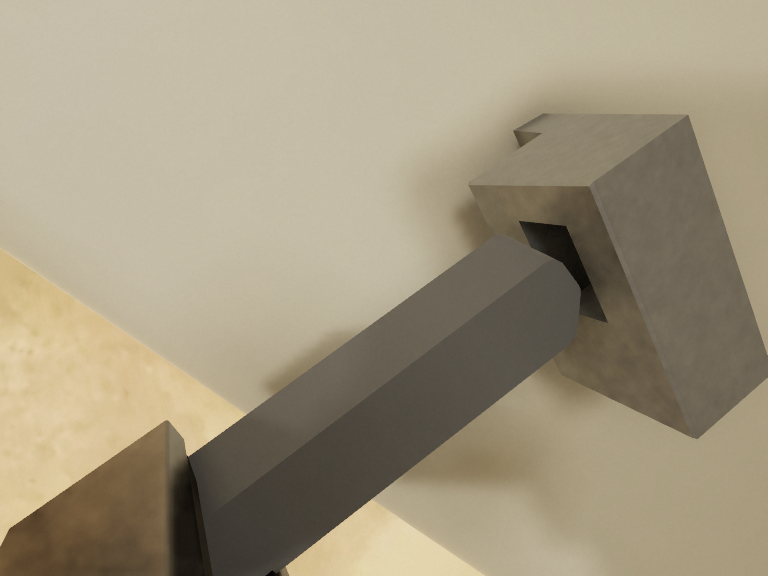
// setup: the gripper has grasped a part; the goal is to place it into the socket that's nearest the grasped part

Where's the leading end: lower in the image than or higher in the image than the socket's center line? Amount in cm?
Higher, 0.04 cm

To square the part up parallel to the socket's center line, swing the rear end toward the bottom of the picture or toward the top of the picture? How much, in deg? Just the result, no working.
0 deg

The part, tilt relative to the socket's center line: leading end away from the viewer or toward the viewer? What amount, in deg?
0 deg

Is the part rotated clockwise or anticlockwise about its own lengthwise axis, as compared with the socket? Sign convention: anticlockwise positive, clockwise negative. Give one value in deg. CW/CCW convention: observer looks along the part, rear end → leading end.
-16

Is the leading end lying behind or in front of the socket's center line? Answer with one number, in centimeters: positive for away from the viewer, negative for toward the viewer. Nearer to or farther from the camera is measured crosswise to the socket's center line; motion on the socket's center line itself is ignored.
-0.18

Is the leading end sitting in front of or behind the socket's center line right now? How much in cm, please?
In front, 0.18 cm

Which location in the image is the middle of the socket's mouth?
[562, 270]

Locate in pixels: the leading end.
[553, 274]

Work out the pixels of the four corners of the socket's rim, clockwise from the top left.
[518, 220], [565, 225], [608, 323], [559, 307]

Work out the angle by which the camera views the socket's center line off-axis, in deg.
63 deg

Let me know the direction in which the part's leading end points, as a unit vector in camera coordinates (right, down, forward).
[0.80, -0.56, 0.22]

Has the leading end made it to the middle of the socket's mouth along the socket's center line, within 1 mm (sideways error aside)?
No

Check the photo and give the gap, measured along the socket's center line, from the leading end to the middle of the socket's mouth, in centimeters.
0.26 cm

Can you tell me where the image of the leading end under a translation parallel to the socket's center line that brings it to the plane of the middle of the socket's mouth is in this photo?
[564, 265]

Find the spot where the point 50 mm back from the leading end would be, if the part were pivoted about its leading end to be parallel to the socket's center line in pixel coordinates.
[296, 464]
